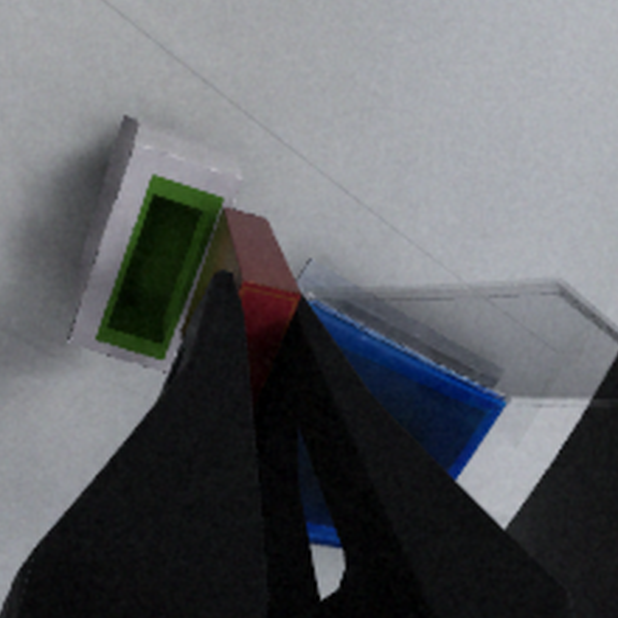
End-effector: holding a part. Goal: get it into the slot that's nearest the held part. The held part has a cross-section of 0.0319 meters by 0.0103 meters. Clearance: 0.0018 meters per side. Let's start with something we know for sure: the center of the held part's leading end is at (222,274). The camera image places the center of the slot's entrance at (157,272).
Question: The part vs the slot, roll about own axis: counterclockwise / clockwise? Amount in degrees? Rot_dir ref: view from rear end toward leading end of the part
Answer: 2° counterclockwise

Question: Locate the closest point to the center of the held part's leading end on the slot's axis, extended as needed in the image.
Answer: (157,279)

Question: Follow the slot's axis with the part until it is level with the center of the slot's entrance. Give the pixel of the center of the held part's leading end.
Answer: (221,267)

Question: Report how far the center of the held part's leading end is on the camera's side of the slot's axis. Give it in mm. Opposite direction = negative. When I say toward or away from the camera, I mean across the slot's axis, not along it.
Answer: 0.4
